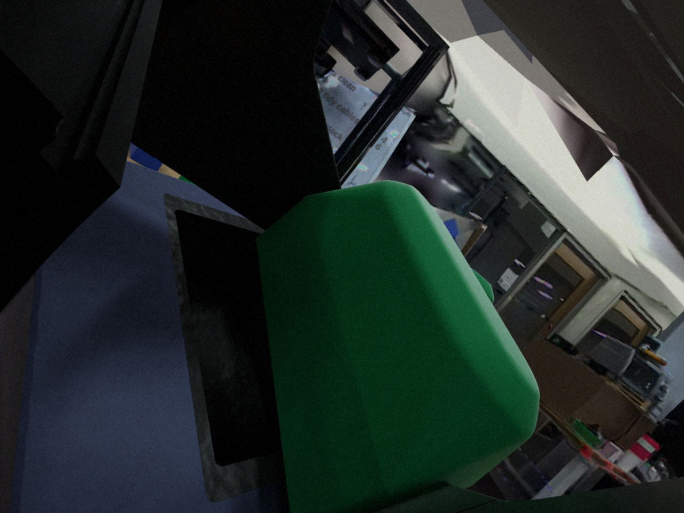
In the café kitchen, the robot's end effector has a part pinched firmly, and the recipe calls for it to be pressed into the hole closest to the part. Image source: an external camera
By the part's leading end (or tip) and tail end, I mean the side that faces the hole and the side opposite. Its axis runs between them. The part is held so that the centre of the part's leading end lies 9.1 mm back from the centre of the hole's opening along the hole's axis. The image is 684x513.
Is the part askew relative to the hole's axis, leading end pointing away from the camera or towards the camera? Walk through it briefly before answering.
Leading end at [318, 360]
30 mm back along its center line: [423, 296]
If it were straight, that would be at [414, 290]
The difference has a component of 4.4 px away from the camera
At about 1.82 px/mm, that's 4.4 / 1.82 = 2.4 mm
Its tail end leans asin(2.4 / 30) = 5° that way, so its leading end points towards the camera
Answer: Towards

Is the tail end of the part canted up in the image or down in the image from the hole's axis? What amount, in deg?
Down, 5°

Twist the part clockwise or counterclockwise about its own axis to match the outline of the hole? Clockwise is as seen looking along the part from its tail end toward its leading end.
Counterclockwise
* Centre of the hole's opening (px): [251, 316]
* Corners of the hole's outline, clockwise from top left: [174, 208], [270, 236], [337, 436], [216, 467]
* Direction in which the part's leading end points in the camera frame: [-0.75, 0.55, 0.37]
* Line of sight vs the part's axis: 57°
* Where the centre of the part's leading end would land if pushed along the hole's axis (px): [295, 377]
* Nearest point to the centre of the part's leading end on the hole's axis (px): [272, 296]
